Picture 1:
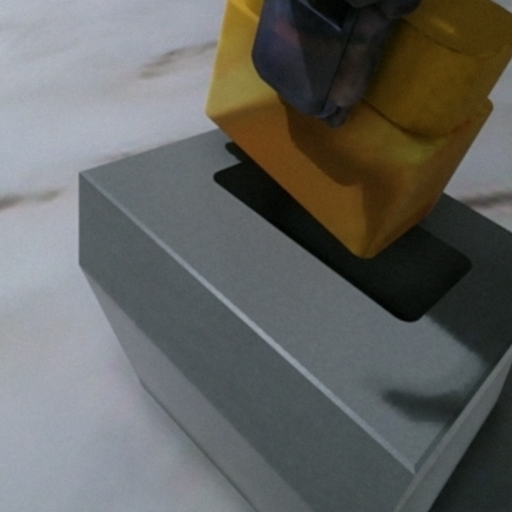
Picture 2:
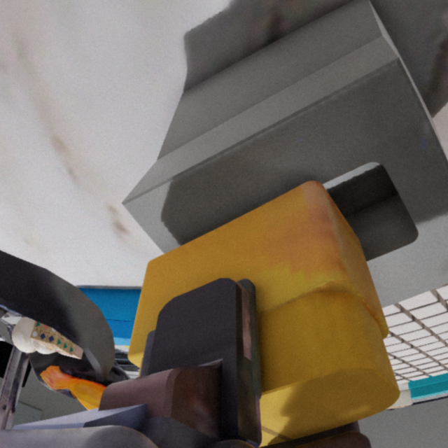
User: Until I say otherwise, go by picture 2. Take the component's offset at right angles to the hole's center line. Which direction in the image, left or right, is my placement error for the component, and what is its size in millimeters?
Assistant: Left, 16.8 mm
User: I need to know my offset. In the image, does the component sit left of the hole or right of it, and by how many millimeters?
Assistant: Left of it, 16.8 mm
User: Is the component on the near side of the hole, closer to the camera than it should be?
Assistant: No
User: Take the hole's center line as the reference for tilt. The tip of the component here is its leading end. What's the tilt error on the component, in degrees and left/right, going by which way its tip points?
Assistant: 12° left
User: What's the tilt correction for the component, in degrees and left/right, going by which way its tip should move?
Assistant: 12° right
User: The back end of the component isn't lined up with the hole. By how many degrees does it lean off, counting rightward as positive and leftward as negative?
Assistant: +12°
